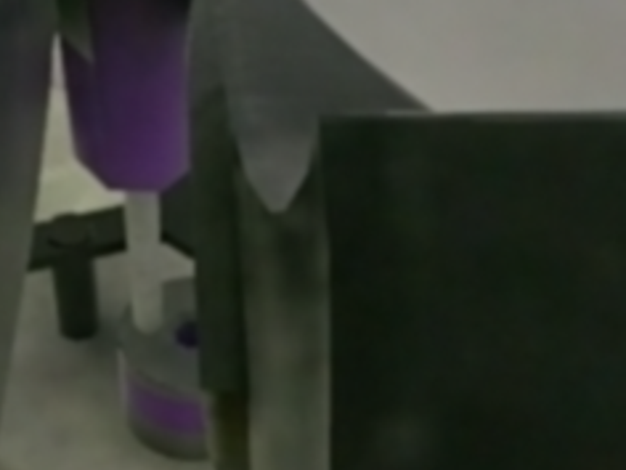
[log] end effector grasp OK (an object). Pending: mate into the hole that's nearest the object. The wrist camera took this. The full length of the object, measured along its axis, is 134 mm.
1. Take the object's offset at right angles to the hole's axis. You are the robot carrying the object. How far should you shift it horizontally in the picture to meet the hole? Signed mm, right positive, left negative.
+8 mm

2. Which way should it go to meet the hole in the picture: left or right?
Right

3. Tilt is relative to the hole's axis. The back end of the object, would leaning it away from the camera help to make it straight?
Yes

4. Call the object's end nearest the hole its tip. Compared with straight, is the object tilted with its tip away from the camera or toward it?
It's tilted with its tip away from the camera.
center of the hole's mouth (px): (193, 330)
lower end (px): (148, 327)
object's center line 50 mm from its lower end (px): (141, 206)
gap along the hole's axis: 2 mm
